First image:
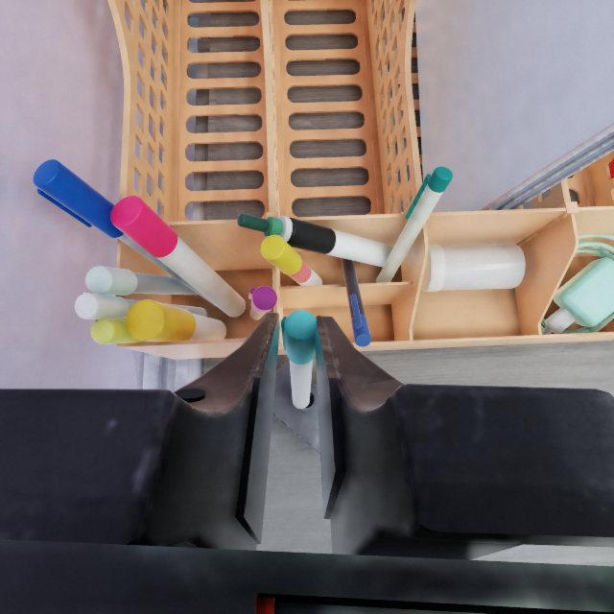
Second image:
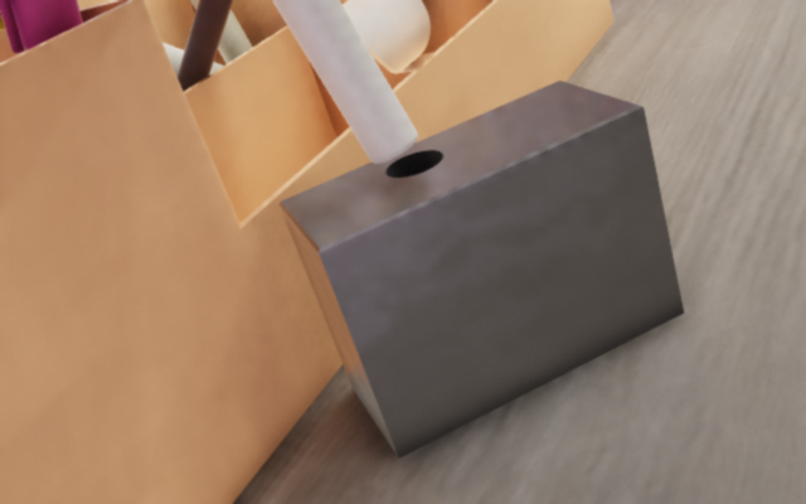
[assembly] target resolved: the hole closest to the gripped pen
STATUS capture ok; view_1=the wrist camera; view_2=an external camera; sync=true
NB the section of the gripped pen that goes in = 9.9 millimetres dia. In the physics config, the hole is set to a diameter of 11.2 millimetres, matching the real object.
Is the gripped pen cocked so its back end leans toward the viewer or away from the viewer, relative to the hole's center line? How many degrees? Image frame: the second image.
away, 9°

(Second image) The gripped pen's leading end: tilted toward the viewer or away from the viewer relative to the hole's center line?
toward

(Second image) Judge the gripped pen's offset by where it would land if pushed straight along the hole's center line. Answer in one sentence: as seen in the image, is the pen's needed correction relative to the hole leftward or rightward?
Its needed correction is rightward.

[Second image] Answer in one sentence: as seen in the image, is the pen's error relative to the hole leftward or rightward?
Its error is leftward.

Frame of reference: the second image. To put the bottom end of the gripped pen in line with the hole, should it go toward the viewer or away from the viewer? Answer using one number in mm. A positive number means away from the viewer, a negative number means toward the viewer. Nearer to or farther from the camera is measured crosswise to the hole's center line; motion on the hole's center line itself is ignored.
3

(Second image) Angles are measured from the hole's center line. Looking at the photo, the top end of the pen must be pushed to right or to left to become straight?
right

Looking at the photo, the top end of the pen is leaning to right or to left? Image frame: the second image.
left

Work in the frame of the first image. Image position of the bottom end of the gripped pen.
(301, 400)

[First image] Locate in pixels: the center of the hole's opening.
(306, 401)

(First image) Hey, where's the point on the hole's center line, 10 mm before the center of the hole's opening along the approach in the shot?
(307, 401)

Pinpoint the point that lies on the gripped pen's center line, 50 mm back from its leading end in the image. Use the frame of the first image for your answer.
(301, 374)

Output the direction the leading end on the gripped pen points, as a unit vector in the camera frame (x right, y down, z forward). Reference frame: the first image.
[-0.01, 0.45, 0.89]

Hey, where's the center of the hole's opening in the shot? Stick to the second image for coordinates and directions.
(414, 163)

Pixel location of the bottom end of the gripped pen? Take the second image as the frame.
(397, 151)

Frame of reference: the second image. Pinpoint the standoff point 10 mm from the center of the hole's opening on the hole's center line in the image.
(398, 114)

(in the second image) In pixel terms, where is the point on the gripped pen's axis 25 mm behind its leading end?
(324, 31)

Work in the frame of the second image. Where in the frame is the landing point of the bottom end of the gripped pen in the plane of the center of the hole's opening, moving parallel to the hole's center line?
(403, 172)

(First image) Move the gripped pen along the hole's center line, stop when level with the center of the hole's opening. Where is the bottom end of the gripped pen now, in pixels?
(301, 400)

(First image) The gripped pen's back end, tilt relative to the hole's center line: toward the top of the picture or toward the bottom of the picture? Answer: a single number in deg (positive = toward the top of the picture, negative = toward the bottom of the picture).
16

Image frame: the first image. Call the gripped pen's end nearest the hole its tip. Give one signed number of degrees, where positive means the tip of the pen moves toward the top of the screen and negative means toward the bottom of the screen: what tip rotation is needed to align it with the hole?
16
